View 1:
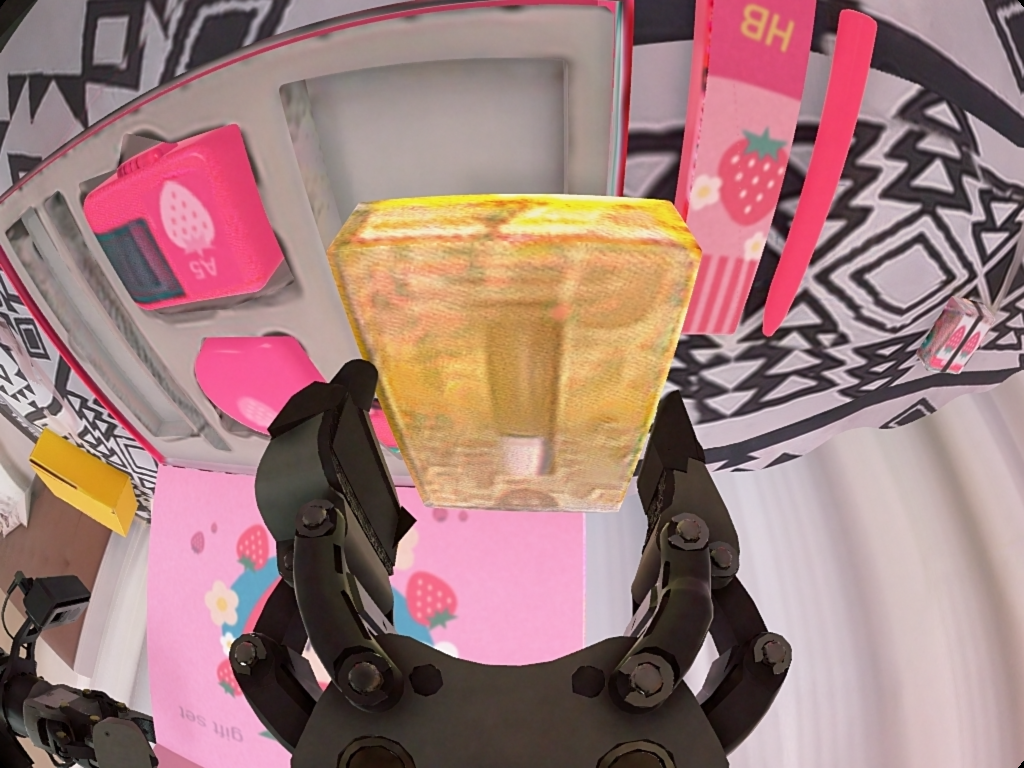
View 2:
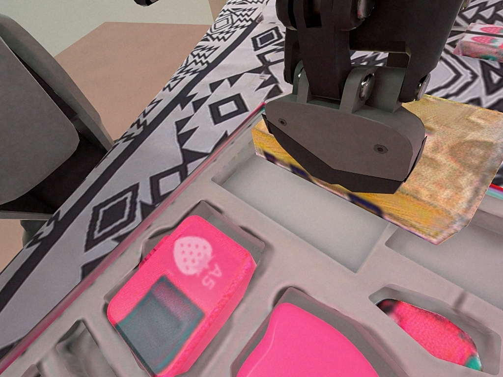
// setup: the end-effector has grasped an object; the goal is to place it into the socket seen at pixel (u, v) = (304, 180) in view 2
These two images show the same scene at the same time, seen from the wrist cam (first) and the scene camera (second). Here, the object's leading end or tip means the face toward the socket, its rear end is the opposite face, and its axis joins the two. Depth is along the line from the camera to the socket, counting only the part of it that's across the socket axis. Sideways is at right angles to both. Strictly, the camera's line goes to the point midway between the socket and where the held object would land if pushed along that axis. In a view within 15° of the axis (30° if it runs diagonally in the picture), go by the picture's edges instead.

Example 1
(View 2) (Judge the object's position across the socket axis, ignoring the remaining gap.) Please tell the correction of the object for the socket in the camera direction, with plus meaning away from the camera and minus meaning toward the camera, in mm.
-14.7 mm

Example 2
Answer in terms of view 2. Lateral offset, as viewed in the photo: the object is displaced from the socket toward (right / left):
Right

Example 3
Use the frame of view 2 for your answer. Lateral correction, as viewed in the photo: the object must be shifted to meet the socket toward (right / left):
Left

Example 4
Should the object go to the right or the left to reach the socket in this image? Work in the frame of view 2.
The left
